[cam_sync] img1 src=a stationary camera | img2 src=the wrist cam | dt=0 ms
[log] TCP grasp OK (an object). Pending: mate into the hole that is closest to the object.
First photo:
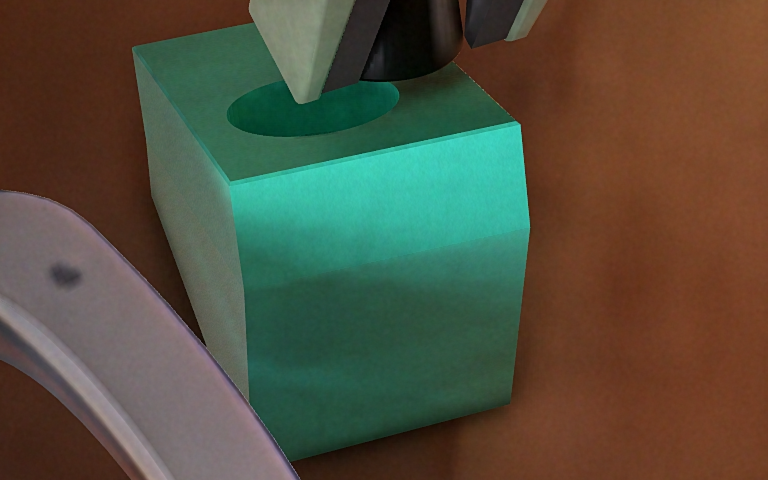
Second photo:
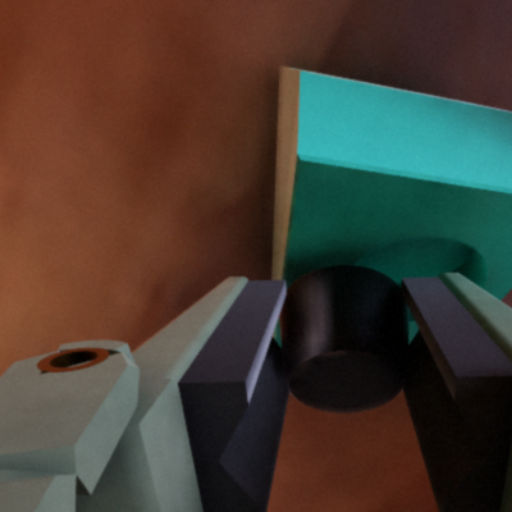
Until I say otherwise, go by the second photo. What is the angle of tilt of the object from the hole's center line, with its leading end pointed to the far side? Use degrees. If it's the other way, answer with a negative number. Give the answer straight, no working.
10
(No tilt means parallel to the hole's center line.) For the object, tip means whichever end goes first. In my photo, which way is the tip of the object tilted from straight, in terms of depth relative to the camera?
Away from the camera
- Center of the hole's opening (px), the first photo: [312, 104]
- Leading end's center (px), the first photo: [386, 45]
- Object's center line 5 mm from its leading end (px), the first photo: [385, 21]
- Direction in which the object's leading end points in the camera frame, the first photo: [0.04, 0.84, 0.53]
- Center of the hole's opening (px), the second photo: [415, 284]
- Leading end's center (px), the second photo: [344, 312]
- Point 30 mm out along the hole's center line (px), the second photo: [425, 406]
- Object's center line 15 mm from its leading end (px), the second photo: [345, 367]
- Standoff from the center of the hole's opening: 7.1 mm
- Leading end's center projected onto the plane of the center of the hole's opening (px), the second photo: [343, 285]
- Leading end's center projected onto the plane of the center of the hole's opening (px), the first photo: [390, 81]
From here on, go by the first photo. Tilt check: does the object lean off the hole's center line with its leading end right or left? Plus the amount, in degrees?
Left, 3°
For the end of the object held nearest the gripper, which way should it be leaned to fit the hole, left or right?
left
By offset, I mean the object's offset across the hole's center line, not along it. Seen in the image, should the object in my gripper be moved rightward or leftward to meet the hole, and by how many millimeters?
Leftward, 14.8 mm
